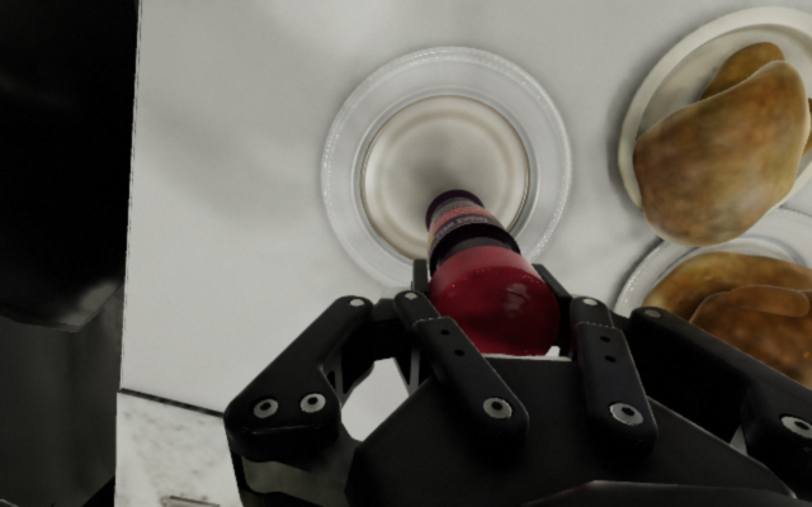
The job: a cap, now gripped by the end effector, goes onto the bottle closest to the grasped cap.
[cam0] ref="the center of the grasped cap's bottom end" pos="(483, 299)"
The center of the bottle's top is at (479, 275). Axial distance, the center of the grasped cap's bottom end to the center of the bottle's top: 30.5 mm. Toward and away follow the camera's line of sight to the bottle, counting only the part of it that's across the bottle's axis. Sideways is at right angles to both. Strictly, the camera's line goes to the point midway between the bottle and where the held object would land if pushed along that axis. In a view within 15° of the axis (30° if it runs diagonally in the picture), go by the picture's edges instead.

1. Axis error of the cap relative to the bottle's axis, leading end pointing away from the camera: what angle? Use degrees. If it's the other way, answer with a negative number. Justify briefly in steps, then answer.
If it were straight, the cap would be seen about 31° from end-on
It's seen about 31° from end-on
Its tail end leans 31 - 31 = 0°
So: 0
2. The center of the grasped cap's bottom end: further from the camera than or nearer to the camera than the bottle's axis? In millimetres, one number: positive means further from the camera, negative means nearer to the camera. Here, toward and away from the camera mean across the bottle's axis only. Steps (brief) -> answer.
Leading end at (483, 299), bottle at (479, 275)
Gap along the axis ≈ 30.5 mm
Pushed straight on, it lands at (471, 270)
Its miss has a component of 7.7 px nearer to the camera
Scale that way ≈ 1.75 px/mm
Offset = 7.7 / 1.75 = 4.4 mm
So: -4.4
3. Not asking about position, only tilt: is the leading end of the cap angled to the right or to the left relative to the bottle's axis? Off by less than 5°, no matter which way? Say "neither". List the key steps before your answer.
Leading end at (483, 299)
20 mm back along its center line: (493, 325)
If it were straight, that would be at (493, 325)
The difference has a component of 0.1 px to the right
At about 2.7 px/mm, that's 0.1 / 2.7 = 0.0 mm
Its tail end leans asin(0.0 / 20) = 0° that way
So: neither
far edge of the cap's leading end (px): (500, 343)
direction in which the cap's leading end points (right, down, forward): [0.02, -0.37, 0.93]
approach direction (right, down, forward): [0.02, -0.37, 0.93]
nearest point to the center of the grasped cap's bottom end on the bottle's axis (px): (491, 306)
